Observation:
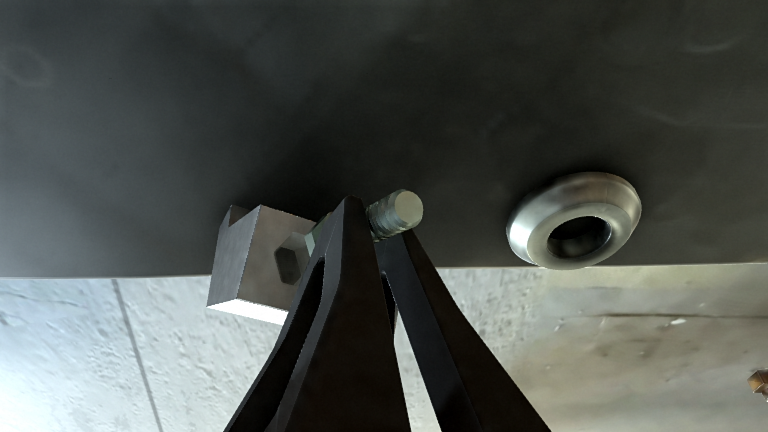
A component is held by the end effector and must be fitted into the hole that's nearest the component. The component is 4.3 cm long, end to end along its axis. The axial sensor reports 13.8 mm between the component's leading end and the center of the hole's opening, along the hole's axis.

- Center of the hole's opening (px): (301, 260)
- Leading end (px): (330, 245)
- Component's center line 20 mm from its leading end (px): (361, 229)
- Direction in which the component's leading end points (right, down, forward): [-0.45, 0.22, 0.86]
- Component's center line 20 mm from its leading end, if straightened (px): (362, 232)
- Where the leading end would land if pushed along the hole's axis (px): (312, 251)

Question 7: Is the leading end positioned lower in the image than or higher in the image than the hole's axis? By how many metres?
0.0013 m higher

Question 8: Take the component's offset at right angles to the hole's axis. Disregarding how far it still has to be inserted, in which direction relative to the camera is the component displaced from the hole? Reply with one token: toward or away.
away

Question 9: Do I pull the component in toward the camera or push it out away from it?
Pull it in toward the camera, 3.9 mm.

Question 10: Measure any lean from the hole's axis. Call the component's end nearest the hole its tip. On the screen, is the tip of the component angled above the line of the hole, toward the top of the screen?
No
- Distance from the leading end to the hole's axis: 0.0041 m
